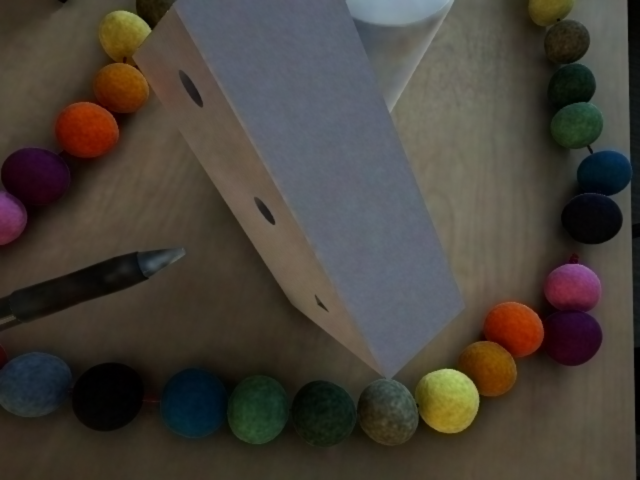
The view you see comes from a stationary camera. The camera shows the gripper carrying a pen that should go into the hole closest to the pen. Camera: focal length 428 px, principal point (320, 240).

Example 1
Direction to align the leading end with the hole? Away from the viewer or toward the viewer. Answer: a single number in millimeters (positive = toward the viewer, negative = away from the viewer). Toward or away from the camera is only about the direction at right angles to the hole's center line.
+0.8

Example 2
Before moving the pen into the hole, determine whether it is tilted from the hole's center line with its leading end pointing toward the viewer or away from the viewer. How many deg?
toward, 14°

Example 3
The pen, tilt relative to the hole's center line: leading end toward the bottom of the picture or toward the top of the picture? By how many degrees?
down, 15°

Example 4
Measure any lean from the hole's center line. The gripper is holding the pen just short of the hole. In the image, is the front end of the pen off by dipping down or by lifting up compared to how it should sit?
down
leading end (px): (184, 250)
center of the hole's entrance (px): (264, 210)
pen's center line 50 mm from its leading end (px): (22, 308)
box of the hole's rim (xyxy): [254, 196, 275, 225]
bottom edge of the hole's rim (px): (274, 225)
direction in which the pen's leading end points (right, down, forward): [0.94, -0.34, 0.09]
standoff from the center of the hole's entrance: 27.6 mm
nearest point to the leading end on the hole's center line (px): (193, 261)
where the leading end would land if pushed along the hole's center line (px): (256, 200)
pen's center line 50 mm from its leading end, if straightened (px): (29, 358)
